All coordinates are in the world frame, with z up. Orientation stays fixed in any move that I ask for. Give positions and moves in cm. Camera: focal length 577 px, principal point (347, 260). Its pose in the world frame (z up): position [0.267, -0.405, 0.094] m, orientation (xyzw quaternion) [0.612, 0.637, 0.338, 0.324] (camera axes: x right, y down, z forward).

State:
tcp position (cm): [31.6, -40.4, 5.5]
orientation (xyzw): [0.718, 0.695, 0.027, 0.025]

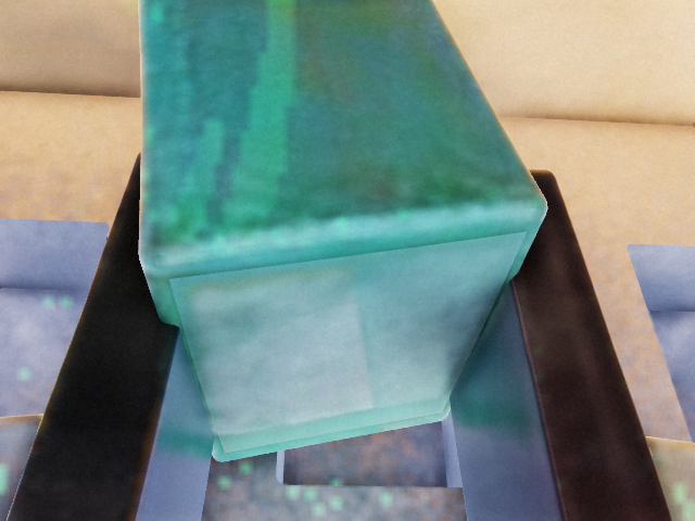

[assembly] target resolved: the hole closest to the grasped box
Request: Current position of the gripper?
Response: [31.6, -40.4, 5.5]
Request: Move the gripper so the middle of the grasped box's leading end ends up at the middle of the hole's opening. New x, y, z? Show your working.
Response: Now at [31.6, -40.4, 5.5]
Move by [1.2, 1.1, 0.0]
x: 31.6 + 1.2 = 32.8
y: -40.4 + 1.1 = -39.3
z: 5.5 + 0.0 = 5.5
So: [32.8, -39.3, 5.5]
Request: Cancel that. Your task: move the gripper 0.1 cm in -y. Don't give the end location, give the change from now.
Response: [0.0, -0.1, 0.0]
